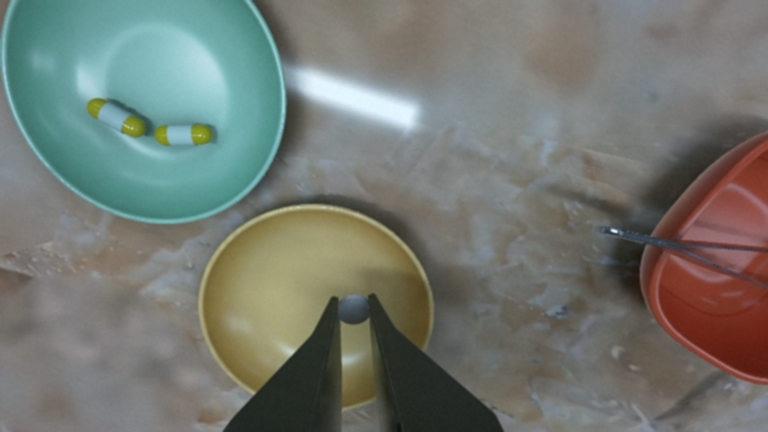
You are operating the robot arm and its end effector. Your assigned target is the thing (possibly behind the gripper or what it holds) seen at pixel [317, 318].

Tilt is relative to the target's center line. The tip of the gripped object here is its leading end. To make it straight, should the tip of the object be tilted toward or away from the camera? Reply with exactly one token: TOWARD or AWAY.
AWAY
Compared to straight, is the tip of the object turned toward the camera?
Yes
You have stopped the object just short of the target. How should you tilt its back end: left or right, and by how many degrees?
Left, 6°
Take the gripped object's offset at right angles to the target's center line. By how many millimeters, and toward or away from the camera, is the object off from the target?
15.9 mm toward the camera.
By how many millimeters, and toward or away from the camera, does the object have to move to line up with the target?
15.9 mm away from the camera.
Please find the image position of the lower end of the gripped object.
(353, 305)
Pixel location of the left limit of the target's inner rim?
(203, 297)
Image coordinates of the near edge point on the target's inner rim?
(336, 212)
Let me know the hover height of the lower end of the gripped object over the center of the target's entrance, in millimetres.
12.9 mm
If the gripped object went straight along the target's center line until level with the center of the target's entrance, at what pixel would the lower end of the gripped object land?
(355, 290)
